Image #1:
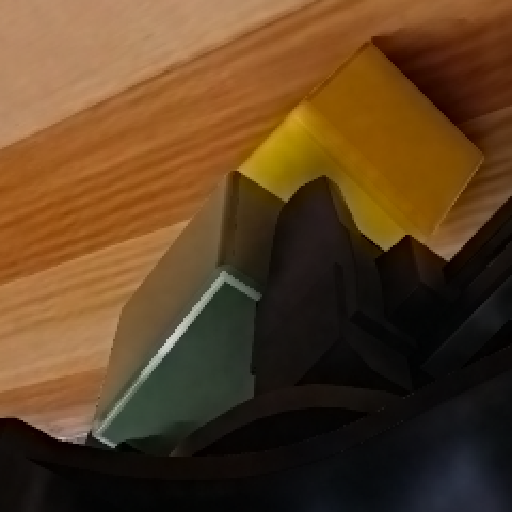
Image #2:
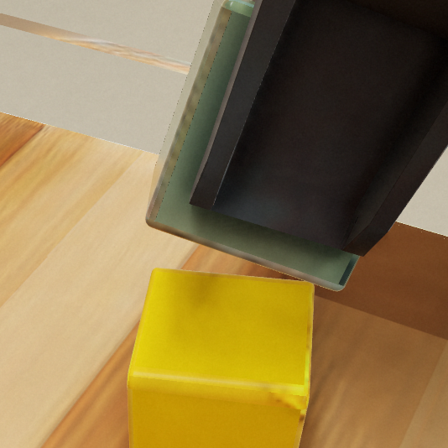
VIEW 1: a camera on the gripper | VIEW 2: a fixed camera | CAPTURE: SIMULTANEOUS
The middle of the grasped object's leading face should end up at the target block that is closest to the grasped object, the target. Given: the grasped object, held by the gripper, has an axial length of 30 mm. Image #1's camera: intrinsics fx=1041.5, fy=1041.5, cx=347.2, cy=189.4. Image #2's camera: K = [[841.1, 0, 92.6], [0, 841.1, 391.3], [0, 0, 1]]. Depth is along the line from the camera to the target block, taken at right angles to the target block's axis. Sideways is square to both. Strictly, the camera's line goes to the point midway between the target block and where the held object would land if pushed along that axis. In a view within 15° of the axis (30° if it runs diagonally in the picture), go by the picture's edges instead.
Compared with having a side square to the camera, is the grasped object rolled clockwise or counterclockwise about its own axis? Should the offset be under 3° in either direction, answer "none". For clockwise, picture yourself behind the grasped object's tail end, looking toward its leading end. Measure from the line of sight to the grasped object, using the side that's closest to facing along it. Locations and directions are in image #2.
Counterclockwise

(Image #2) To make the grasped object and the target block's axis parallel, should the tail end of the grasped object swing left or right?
Left

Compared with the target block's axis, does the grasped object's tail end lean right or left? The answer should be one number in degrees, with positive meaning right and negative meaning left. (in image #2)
16.9

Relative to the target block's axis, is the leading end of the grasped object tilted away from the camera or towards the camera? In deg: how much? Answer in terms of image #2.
24.3° towards

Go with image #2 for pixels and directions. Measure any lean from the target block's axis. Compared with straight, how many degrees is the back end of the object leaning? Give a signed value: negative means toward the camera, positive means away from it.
+24.3°

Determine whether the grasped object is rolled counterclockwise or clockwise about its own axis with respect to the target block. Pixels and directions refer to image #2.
Counterclockwise

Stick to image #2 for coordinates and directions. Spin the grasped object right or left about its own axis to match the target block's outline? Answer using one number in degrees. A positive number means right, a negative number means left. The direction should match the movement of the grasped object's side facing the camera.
-2.7

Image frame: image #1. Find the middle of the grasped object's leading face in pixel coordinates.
(257, 290)

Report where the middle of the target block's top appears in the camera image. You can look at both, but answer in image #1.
(312, 220)

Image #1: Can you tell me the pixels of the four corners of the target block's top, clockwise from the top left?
(293, 107), (429, 241), (328, 321), (205, 200)

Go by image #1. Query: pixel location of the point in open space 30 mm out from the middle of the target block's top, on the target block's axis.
(218, 328)

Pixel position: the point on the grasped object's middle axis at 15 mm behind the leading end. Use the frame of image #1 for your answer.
(255, 345)

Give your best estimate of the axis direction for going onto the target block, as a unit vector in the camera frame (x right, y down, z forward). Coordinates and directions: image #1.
[0.42, -0.49, 0.77]

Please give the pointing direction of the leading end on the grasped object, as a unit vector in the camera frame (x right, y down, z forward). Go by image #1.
[-0.06, -0.41, 0.91]

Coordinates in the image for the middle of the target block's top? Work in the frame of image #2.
(225, 324)

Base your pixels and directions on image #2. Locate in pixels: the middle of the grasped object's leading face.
(237, 231)

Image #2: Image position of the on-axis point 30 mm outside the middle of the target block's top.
(239, 177)

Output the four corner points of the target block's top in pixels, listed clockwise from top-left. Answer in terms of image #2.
(151, 262), (316, 277), (310, 397), (125, 375)

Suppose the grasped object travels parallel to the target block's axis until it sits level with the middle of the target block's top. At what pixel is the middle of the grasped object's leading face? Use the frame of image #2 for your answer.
(228, 323)

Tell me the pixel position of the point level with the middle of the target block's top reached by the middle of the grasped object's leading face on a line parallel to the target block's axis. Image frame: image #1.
(315, 221)
